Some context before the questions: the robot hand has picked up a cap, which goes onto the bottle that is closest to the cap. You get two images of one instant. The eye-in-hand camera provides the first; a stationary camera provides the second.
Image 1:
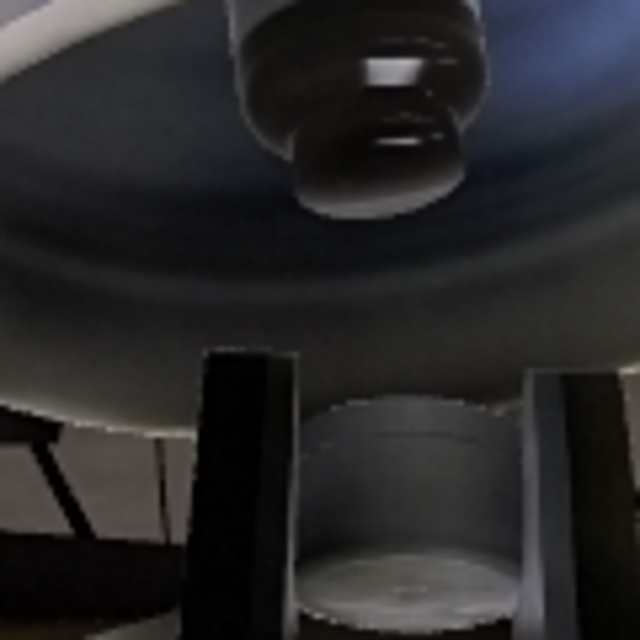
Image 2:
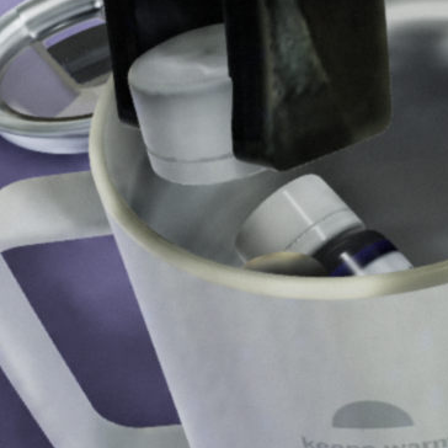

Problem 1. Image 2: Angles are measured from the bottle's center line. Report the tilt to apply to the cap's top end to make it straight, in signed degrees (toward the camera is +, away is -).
+12°

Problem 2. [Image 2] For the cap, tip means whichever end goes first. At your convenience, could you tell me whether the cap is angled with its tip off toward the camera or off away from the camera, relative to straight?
Toward

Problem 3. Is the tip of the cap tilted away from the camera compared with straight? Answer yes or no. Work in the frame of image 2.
no

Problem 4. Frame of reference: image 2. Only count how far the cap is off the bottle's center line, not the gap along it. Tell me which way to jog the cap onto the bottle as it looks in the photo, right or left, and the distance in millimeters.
Right, 1 millimeter

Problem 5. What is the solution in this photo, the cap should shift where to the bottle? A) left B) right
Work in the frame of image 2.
B

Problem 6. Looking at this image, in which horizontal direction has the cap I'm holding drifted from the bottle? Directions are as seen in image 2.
To the left.

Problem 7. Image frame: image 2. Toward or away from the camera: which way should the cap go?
Toward the camera

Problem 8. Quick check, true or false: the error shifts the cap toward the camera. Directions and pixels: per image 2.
False
